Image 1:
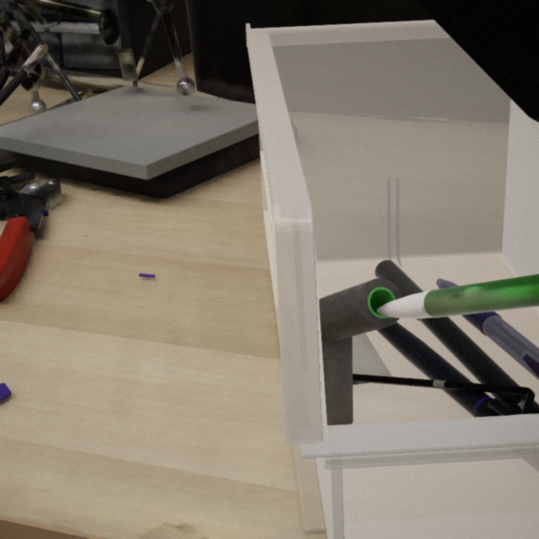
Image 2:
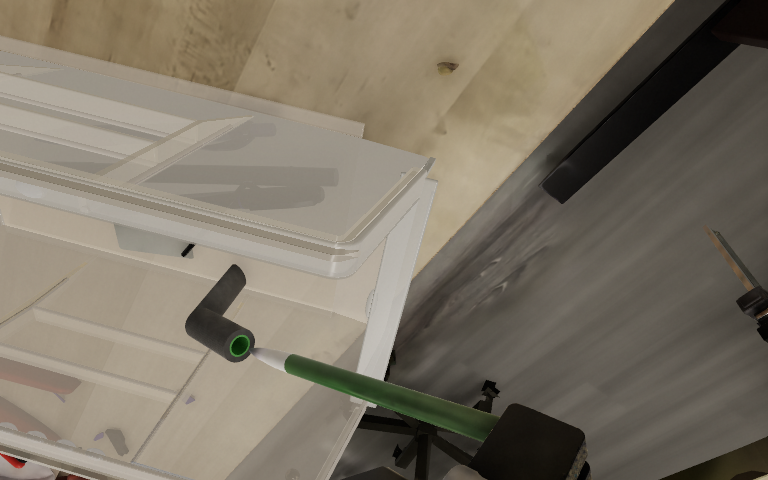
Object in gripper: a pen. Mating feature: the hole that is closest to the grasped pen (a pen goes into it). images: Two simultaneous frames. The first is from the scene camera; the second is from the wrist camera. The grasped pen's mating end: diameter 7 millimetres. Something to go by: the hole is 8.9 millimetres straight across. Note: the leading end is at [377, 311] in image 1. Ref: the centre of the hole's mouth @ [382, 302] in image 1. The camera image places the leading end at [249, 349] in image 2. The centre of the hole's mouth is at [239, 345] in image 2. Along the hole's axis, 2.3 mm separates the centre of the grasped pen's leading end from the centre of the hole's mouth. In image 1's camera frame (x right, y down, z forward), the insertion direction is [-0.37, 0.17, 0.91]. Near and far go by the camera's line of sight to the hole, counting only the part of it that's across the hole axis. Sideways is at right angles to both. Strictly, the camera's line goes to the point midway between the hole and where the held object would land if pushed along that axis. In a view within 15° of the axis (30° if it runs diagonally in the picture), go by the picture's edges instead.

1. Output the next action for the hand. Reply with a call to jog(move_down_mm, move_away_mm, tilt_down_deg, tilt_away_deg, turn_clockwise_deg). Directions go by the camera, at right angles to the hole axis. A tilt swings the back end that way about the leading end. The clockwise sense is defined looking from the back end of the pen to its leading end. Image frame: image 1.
jog(-2.4, 3.8, -5, -5, 0)
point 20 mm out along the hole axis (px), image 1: [411, 293]
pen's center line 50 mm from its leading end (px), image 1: [472, 298]
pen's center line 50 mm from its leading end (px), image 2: [320, 373]
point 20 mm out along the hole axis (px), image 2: [263, 359]
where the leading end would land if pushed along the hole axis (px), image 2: [247, 348]
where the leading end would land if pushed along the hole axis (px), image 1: [374, 312]
